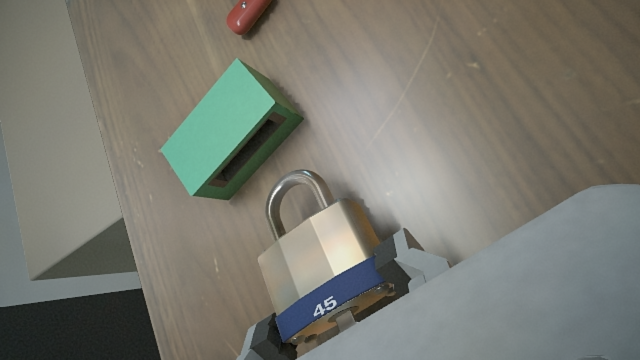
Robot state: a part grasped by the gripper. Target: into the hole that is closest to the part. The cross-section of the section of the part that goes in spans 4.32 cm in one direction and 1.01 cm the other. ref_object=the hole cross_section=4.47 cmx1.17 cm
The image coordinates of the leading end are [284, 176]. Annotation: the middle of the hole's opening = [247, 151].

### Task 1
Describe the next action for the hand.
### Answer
Tilt the part's rear end 12.9° right and 7.5° away from the camera, pivoting on its leading end. Shift the part 7.0 mm left and 8.8 mm away from the camera. Then guide it straight in.

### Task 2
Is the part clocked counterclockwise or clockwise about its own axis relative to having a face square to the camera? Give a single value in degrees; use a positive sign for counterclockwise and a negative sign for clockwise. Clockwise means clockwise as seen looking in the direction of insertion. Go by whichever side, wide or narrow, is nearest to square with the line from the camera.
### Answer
25.5
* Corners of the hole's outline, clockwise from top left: [268, 118], [280, 124], [227, 181], [214, 179]
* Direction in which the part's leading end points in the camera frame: [-0.38, -0.78, 0.50]
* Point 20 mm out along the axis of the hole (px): [267, 177]
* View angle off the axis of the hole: 58.1°
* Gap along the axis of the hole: 29.8 mm
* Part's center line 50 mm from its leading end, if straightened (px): [347, 255]
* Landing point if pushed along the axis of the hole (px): [252, 136]
